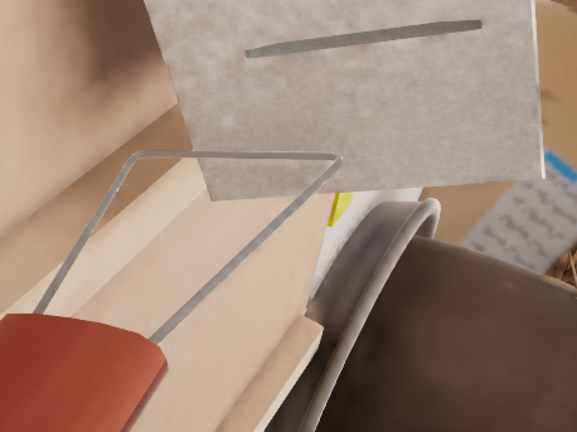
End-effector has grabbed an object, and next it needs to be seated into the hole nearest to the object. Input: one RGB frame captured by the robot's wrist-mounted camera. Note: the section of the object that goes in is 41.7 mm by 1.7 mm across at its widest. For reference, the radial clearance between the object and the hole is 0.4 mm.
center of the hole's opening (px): [357, 38]
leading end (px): [234, 152]
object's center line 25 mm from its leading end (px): [168, 239]
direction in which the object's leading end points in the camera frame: [0.42, -0.51, 0.75]
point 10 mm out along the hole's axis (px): [353, 66]
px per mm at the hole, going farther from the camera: 5.0
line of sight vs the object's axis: 41.5°
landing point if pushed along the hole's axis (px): [253, 97]
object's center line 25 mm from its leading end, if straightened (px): [200, 250]
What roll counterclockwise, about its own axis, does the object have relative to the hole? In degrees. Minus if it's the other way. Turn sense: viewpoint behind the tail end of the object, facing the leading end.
1.2
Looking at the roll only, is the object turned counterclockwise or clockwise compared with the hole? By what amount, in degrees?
1.2° counterclockwise
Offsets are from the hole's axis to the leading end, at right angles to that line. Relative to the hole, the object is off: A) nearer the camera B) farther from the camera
B
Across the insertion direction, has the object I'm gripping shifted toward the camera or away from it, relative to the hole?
It has shifted away from the camera.
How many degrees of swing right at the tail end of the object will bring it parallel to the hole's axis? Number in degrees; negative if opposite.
12.1
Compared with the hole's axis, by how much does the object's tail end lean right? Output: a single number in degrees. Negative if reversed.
-12.1
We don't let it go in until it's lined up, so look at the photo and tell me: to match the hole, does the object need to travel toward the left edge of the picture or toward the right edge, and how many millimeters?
Toward the right edge, 16 mm
